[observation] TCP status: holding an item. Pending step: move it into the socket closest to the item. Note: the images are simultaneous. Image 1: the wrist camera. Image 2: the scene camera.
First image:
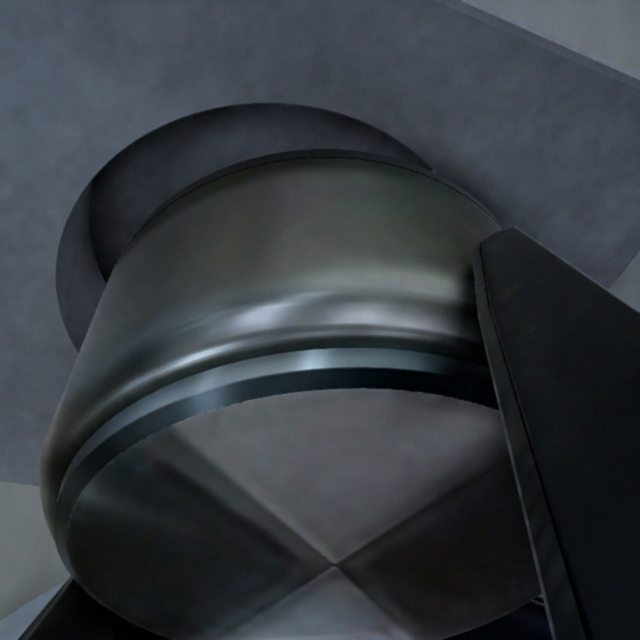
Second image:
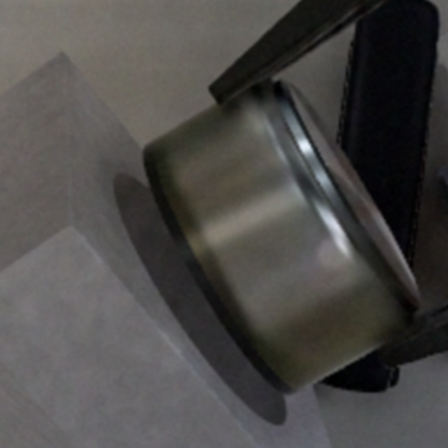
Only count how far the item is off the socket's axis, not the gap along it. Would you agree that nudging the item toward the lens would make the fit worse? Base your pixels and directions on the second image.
No

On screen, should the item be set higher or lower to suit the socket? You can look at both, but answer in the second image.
lower

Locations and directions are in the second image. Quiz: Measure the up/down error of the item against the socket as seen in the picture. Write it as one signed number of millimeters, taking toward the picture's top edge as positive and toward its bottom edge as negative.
+3.3 mm

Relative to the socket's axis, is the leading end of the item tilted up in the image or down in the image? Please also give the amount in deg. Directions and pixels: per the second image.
Up, 3.5 degrees

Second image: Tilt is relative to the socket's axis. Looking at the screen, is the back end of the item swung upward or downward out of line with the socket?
downward

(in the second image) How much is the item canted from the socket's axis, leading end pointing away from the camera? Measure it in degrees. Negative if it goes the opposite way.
-0.3
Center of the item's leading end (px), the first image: x=319, y=346
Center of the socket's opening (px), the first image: x=273, y=312
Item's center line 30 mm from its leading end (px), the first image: x=330, y=503
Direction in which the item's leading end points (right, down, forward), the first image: [-0.05, -0.65, 0.76]
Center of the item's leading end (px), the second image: x=220, y=267
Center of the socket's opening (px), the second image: x=201, y=296
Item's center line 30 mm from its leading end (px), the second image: x=326, y=206
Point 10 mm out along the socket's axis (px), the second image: x=235, y=273
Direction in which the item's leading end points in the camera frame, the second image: [-0.84, 0.51, 0.19]
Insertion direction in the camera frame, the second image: [-0.80, 0.56, 0.19]
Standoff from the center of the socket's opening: 6.4 mm
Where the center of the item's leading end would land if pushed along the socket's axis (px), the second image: x=198, y=281
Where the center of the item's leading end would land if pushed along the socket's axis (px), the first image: x=316, y=323
